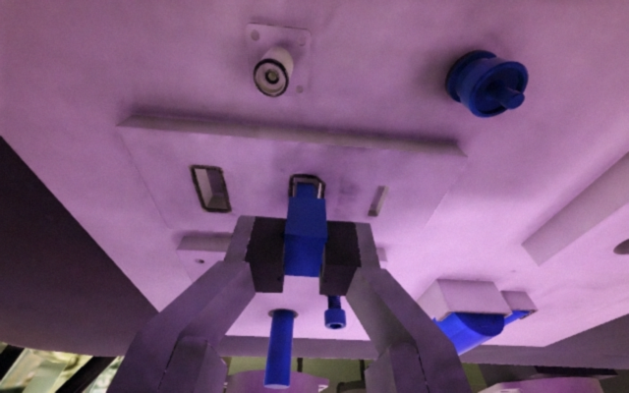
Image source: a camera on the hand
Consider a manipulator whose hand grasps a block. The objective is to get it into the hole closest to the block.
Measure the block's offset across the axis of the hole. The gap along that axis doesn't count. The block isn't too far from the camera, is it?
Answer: No, it isn't.

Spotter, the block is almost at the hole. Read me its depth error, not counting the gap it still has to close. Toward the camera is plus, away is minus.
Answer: +1.8 mm

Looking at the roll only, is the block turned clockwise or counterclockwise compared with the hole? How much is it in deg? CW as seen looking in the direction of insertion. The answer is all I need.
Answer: 0°

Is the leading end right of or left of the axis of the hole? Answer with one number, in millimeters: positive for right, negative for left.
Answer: -0.1

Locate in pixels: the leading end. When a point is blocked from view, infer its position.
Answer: (305, 199)

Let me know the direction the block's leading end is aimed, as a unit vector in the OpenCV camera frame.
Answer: [0.00, -0.67, 0.74]

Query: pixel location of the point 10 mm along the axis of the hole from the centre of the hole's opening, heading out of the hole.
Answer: (305, 216)

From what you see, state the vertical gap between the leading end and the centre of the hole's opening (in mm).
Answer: 2.4

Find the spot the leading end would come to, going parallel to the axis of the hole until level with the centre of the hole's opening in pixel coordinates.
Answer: (306, 194)

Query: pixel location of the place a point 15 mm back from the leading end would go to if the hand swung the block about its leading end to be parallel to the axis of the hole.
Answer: (304, 229)

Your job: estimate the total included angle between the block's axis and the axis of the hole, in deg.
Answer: 0
